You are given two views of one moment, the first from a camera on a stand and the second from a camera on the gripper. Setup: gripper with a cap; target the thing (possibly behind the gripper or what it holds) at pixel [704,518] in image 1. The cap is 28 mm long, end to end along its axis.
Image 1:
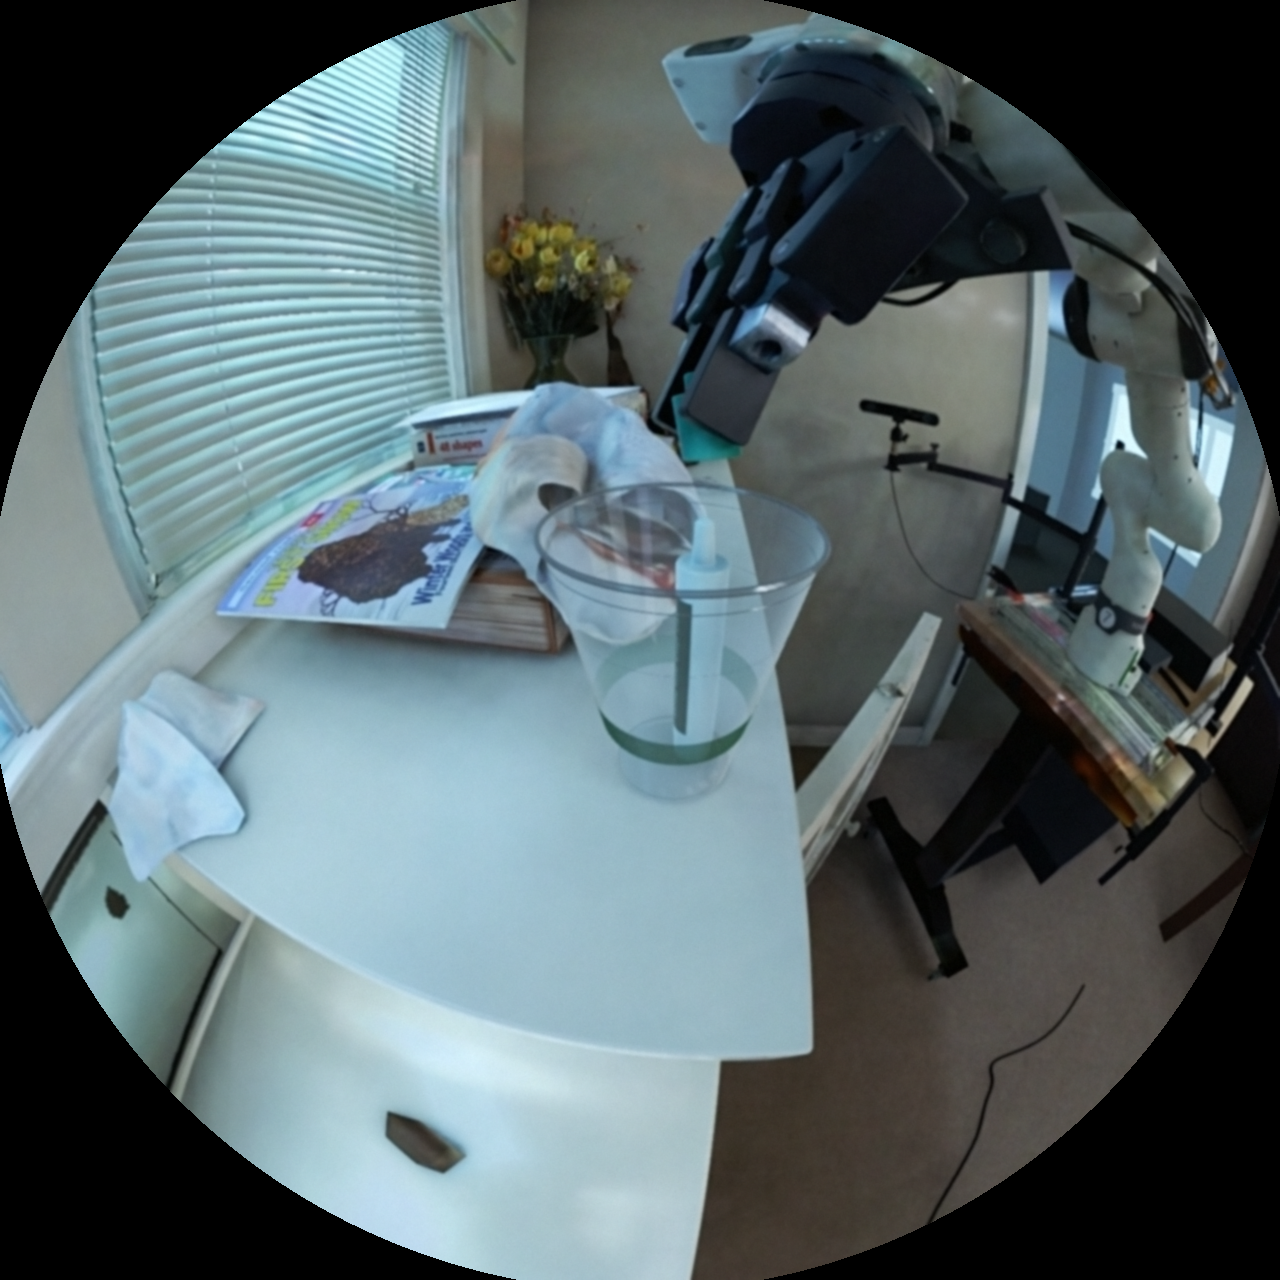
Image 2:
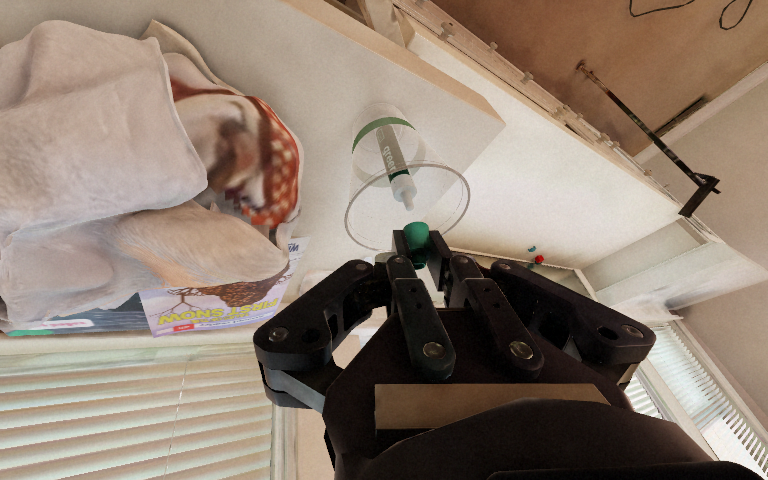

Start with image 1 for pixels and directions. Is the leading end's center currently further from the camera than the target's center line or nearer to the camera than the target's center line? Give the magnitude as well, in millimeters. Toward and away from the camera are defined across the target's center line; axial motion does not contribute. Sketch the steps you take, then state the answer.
Image 1: leading end at (712, 458), target at (704, 518)
Image 2: leading end at (415, 228), target at (410, 209)
Let g be the gap along the axis, d the offset away from image 1's camera, and s the offset to the right in image 1
s ≈ 1.5 mm
In image 1 it looks 19.1 mm out along the axis: 0.94 g + 0.34 d = 19.1
In image 2 it looks 12.7 mm out along the axis: 0.78 g - 0.46 d - 0.42 s = 12.7
Solving: g = 19.1 mm, d = 3.4 mm
Answer: 3.4 mm further

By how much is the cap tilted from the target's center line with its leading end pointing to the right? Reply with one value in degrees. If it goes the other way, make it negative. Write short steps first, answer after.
Leading end at (712, 458)
10 mm back along its center line: (708, 427)
If it were straight, that would be at (713, 427)
The difference has a component of 5.0 px to the left
At about 3.27 px/mm, that's 5.0 / 3.27 = 1.5 mm
Its tail end leans asin(1.5 / 10) = 9° that way, so its leading end points to the right
Answer: +9

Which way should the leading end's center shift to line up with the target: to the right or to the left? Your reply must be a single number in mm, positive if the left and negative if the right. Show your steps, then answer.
Leading end at (712, 458), target at (704, 518)
Gap along the axis ≈ 19.1 mm
Pushed straight on, it lands at (709, 515)
Its miss has a component of 4.7 px to the right
Scale that way ≈ 3.09 px/mm
Offset = 4.7 / 3.09 = 1.5 mm
Answer: +1.5

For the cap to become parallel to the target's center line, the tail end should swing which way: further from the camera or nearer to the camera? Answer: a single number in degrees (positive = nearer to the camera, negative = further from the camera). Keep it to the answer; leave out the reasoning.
+10
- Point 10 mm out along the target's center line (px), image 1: (706, 488)
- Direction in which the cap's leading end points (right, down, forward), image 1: [0.14, 0.90, 0.41]
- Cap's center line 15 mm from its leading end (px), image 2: (416, 248)
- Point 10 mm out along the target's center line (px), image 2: (414, 220)
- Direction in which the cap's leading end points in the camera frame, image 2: [0.02, -0.85, 0.53]
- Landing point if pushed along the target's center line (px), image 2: (408, 207)
